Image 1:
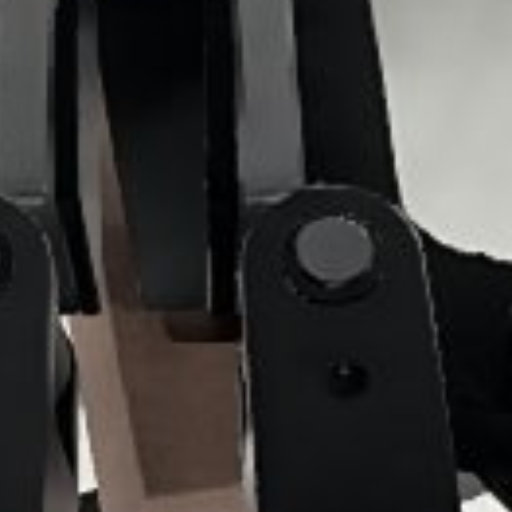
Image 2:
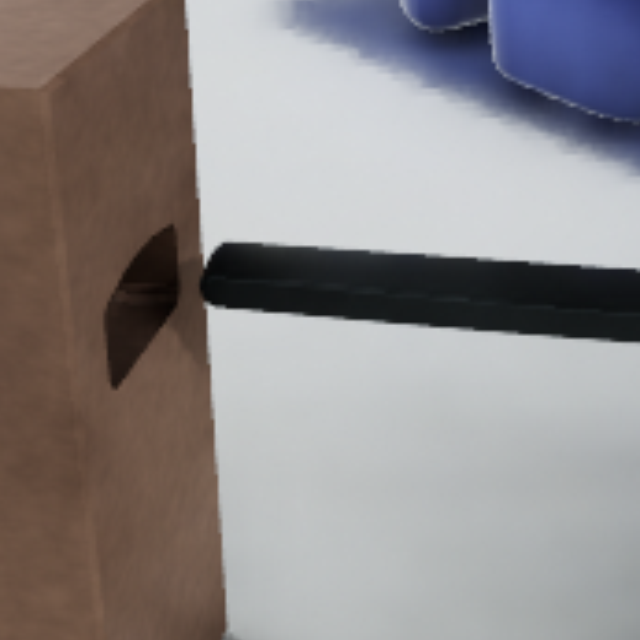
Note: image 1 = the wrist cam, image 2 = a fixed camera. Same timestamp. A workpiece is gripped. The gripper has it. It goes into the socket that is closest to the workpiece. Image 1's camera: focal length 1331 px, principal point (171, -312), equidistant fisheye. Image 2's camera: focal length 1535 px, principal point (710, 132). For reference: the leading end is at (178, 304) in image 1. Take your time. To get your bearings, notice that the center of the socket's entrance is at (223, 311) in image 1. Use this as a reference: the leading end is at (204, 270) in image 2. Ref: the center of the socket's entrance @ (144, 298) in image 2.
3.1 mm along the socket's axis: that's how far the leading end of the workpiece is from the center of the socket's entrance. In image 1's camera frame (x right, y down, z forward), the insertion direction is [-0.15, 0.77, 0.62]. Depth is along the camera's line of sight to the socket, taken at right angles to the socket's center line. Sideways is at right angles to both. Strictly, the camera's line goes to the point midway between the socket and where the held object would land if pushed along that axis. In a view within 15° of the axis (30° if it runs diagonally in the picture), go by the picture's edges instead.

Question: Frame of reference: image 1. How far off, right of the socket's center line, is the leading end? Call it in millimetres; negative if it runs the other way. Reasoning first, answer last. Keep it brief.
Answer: Leading end at (178, 304), socket at (223, 311)
Gap along the axis ≈ 3.1 mm
Pushed straight in, it lands at (174, 313)
Its miss has a component of 43.5 px left
Scale that way ≈ 7.31 px/mm
Offset = 43.5 / 7.31 = 6.0 mm
Final answer: -6.0
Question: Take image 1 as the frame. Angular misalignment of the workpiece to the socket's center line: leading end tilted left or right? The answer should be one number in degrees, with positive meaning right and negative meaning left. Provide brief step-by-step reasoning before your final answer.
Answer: Leading end at (178, 304)
50 mm back along its center line: (161, 79)
If it were straight, that would be at (251, 106)
The difference has a component of 93.9 px left
At about 9.49 px/mm, that's 93.9 / 9.49 = 9.9 mm
Its rear end leans asin(9.9 / 50) = 11° that way, so its leading end points right
Final answer: 11
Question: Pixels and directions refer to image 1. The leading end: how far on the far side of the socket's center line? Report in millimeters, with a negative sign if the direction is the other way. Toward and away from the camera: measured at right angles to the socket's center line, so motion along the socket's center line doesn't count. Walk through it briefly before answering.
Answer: Image 1: leading end at (178, 304), socket at (223, 311)
Image 2: leading end at (204, 270), socket at (144, 298)
Let g be the gap along the axis, d the offset away from image 1's camera, and s the offset to the right in image 1
s ≈ -6.0 mm
In image 1 it looks -1.6 mm out along the axis: 0.45 g + 0.89 d + 0.03 s = -1.6
In image 2 it looks 4.9 mm out along the axis: 0.94 g - 0.01 d - 0.33 s = 4.9
Solving: g = 3.1 mm, d = -3.1 mm
Final answer: -3.1
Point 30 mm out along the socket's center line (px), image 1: (268, 208)
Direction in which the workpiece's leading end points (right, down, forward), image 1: [0.04, 0.82, 0.58]
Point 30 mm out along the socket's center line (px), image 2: (482, 321)
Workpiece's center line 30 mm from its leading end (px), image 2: (527, 294)
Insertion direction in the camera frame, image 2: [-1.00, -0.07, 0.00]
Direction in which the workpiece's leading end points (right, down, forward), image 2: [-0.98, -0.09, -0.20]
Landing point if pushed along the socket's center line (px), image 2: (170, 268)
